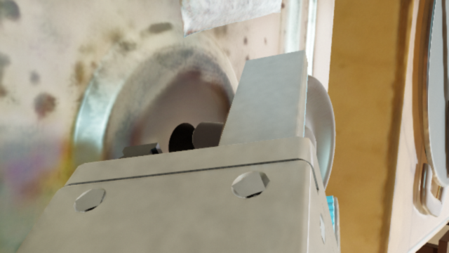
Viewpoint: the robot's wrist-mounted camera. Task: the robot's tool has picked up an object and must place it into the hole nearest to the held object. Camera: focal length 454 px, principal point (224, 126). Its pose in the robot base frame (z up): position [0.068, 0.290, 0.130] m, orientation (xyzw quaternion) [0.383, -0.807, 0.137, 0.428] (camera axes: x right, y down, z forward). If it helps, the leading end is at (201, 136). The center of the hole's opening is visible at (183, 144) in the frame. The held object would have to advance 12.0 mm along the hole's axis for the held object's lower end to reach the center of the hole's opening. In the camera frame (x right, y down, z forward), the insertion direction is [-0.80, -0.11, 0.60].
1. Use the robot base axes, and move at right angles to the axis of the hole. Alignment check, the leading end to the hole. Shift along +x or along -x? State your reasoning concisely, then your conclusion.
Move down in the image ≈ 5.0 mm, along [-0.64, 0.77, 0.00]
Move farther from the camera ≈ 2.1 mm, along [-0.77, -0.64, 0.00]
x: 5.0 × -0.64 + 2.1 × -0.77 = -4.8 mm
Final answer: -x
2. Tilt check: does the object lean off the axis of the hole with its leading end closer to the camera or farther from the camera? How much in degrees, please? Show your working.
Leading end at (201, 136)
10 mm back along its center line: (218, 139)
If it were straight, that would be at (218, 139)
The difference has a component of 0.1 px closer to the camera
At about 1.33 px/mm, that's 0.1 / 1.33 = 0.1 mm
Its back end leans asin(0.1 / 10) = 1° that way, so its leading end points farther from the camera
Final answer: 1 degree farther
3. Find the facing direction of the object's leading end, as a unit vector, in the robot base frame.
[0.00, -0.02, -1.00]
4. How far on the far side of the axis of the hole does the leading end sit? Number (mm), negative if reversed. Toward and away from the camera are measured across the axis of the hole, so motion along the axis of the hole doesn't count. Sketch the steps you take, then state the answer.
Leading end at (201, 136), hole at (183, 144)
Gap along the axis ≈ 12.0 mm
Pushed straight in, it lands at (182, 133)
Its miss has a component of 2.9 px closer to the camera
Scale that way ≈ 1.37 px/mm
Offset = 2.9 / 1.37 = 2.1 mm
Final answer: -2.1
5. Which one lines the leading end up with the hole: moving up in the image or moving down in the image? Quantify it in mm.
5.0 mm down
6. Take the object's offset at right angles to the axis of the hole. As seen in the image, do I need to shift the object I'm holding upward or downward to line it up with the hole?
downward
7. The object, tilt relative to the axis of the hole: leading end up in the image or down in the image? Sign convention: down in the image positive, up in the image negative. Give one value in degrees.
-1
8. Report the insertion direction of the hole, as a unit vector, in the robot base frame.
[0.00, 0.00, -1.00]
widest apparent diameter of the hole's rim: 44 px
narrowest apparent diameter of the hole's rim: 29 px
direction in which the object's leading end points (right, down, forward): [-0.79, -0.12, 0.60]
